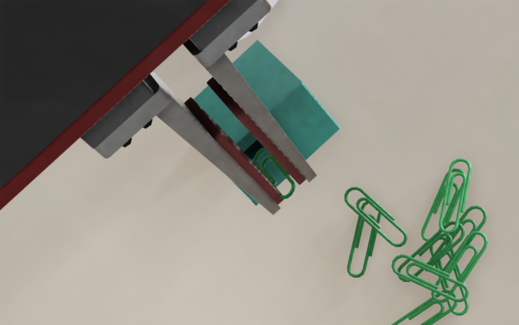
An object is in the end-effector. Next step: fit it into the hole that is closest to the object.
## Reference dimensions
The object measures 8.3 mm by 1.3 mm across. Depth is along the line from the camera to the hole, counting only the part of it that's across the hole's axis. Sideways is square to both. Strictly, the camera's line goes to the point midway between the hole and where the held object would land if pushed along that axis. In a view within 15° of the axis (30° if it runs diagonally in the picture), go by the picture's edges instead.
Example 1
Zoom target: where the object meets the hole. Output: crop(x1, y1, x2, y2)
crop(210, 100, 310, 200)
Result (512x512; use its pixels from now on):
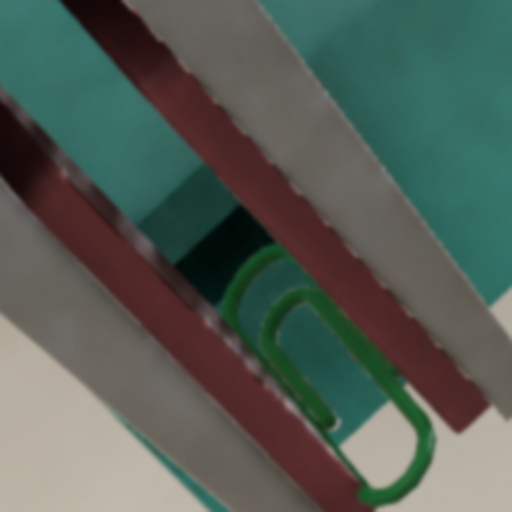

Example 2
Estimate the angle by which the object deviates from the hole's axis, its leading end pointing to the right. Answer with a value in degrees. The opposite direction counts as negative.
+1

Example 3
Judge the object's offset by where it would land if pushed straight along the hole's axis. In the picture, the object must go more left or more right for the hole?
More left

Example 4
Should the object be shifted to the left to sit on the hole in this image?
Yes

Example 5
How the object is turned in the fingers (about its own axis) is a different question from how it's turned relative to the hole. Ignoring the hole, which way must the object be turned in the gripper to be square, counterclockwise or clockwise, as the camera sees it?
It must be turned clockwise in the gripper.

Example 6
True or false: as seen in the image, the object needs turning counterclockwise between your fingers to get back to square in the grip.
False

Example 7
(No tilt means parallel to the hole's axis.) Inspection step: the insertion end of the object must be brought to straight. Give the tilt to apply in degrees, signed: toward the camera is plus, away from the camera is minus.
2°

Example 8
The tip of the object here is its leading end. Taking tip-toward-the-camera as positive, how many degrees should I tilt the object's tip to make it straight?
2 degrees

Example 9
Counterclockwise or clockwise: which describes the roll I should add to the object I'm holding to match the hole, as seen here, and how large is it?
Clockwise, 10°.

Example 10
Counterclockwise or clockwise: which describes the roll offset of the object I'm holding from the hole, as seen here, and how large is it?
Counterclockwise, 10°.
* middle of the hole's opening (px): (207, 274)
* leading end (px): (243, 268)
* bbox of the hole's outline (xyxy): [123, 193, 291, 354]
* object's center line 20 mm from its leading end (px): (359, 404)
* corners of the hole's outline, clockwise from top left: (123, 312), (251, 193), (291, 235), (163, 354)
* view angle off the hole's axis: 37°
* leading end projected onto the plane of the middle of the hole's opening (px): (229, 253)
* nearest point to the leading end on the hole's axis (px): (221, 290)
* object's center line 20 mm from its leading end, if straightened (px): (366, 408)
